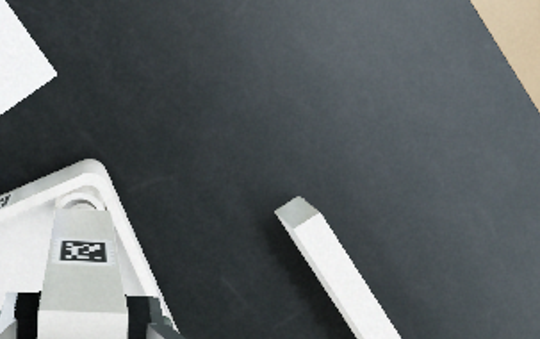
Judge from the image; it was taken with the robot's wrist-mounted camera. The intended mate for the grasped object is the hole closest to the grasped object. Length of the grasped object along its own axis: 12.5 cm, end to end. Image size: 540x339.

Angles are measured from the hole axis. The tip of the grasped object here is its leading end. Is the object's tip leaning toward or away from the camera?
It's leaning away from the camera.
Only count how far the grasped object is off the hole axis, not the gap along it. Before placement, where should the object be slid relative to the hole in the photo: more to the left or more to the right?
It should be slid more to the left.
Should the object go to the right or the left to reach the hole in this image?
The left
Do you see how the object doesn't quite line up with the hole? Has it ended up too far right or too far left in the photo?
It's ended up too far right.
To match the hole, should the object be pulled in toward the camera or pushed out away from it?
Pushed out
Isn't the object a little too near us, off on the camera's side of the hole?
Yes
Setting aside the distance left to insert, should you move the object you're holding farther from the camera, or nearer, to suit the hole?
Farther
